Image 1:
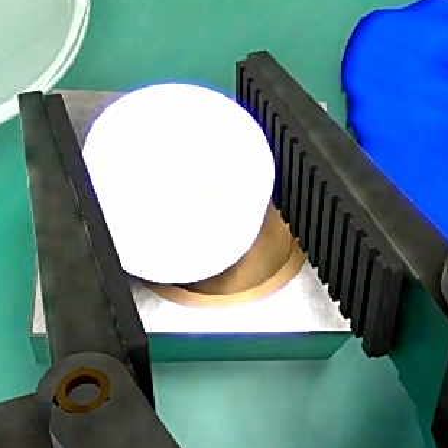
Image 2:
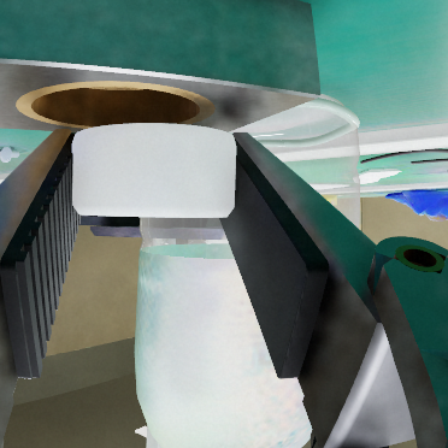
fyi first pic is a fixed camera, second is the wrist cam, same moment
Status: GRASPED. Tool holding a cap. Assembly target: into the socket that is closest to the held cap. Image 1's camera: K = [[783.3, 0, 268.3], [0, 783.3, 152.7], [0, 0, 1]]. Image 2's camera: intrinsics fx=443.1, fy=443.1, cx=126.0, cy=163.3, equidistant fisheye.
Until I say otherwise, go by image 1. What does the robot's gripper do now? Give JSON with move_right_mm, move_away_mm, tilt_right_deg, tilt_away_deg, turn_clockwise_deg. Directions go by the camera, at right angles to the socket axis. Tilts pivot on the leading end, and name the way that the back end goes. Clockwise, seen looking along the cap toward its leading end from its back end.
{"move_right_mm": 8.4, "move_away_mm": 2.6, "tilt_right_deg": 0, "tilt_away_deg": -1, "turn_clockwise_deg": 0}
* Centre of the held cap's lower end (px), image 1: (173, 200)
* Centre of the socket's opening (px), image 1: (214, 210)
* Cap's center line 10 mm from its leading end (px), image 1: (178, 176)
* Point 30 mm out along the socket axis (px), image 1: (235, 138)
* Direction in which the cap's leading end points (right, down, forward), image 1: [-0.18, 0.49, 0.85]
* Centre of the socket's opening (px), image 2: (115, 111)
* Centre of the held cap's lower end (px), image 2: (154, 138)
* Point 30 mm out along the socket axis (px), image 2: (112, 249)
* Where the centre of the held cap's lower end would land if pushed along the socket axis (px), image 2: (154, 113)
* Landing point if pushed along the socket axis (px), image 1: (171, 211)
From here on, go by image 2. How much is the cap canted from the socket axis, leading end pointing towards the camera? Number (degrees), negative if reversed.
1
